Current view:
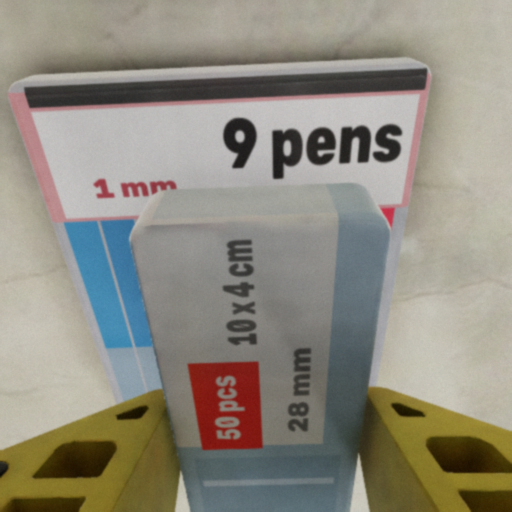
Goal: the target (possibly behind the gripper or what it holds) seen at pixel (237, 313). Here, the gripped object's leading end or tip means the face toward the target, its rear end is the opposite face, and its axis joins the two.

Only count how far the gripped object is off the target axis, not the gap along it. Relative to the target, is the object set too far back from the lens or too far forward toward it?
Too far forward toward the lens, 8.5 mm.
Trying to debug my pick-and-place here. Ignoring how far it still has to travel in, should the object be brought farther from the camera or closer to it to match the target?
Farther
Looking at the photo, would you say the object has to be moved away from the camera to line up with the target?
Yes
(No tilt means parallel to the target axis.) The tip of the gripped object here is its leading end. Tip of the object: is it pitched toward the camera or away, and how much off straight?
Away, 2°
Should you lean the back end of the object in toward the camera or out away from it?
away
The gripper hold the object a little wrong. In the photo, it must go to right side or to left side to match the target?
Left side
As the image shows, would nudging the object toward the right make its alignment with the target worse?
Yes
